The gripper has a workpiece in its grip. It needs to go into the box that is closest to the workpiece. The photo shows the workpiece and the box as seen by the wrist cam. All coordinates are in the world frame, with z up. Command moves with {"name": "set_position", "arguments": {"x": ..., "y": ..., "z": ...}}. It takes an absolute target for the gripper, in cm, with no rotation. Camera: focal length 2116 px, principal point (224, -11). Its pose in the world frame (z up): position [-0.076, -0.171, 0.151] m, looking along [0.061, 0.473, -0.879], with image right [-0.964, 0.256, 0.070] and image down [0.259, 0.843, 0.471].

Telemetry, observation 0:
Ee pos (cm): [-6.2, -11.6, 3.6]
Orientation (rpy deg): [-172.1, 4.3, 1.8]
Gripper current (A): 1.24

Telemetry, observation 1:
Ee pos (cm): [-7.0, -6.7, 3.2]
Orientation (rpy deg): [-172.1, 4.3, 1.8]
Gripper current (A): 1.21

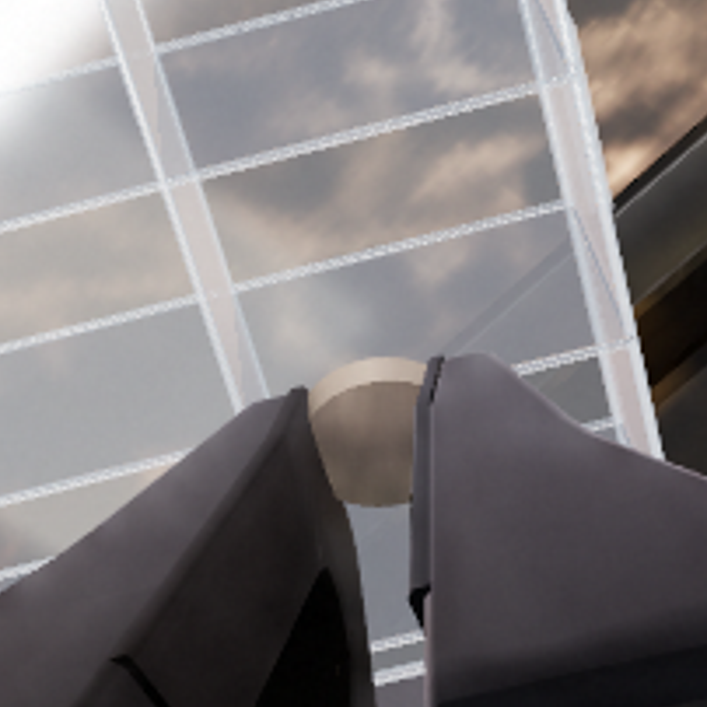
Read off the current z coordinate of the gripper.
3.2 cm
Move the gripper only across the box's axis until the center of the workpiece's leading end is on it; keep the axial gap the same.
{"name": "set_position", "arguments": {"x": -7.4, "y": -7.2, "z": 3.2}}
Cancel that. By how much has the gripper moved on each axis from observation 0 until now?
[-0.8, 4.9, -0.4]
